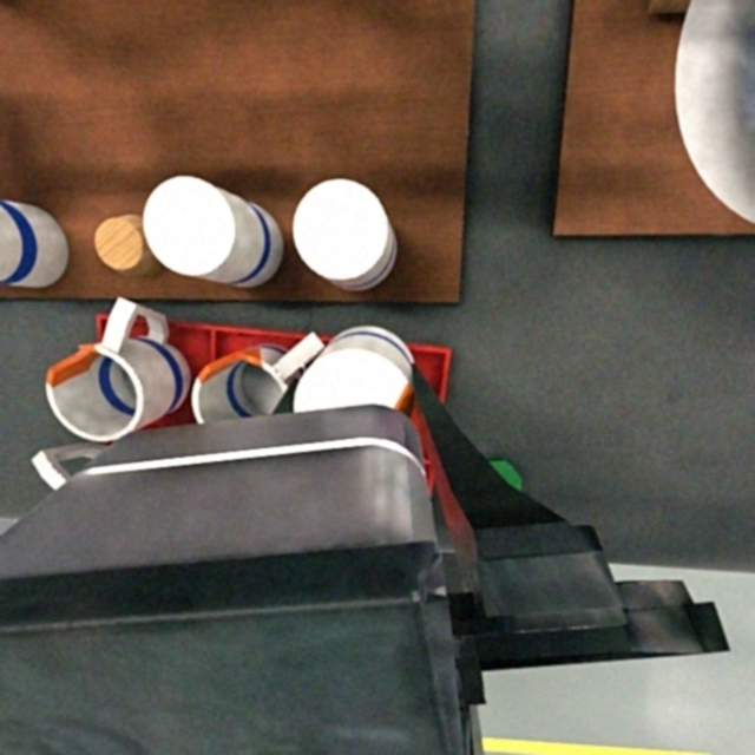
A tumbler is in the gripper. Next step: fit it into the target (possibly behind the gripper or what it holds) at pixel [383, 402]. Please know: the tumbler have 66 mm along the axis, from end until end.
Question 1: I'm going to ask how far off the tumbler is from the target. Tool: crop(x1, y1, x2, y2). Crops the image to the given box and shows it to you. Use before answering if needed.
crop(200, 230, 520, 550)
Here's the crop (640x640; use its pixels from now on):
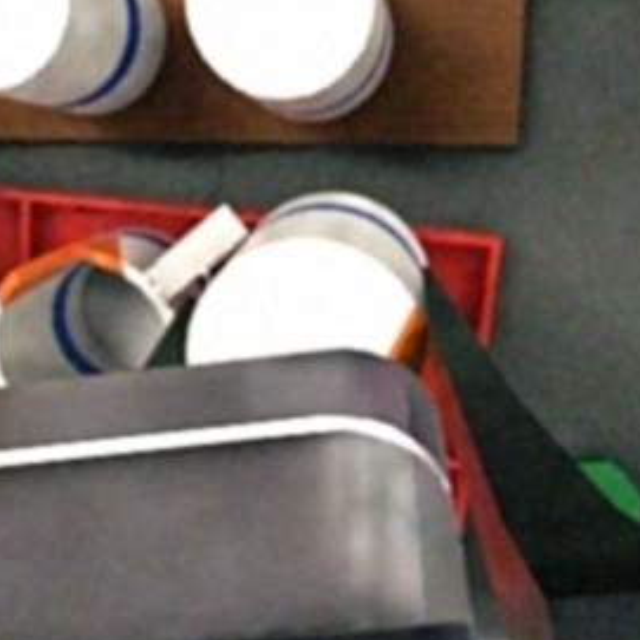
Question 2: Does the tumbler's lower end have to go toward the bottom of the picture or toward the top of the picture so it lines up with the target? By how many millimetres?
29 mm down
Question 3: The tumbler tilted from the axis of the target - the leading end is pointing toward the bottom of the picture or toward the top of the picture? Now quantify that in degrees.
1° down
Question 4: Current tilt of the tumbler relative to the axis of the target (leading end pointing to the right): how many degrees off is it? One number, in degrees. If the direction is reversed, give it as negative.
0
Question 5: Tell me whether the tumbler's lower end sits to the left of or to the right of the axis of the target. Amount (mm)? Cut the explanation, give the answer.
7 mm left
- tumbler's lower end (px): [332, 290]
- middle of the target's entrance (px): [365, 345]
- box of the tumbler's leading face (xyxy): [236, 193, 429, 383]
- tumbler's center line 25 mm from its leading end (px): [324, 310]
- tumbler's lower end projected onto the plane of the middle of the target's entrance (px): [344, 260]
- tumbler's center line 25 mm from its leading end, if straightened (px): [324, 312]
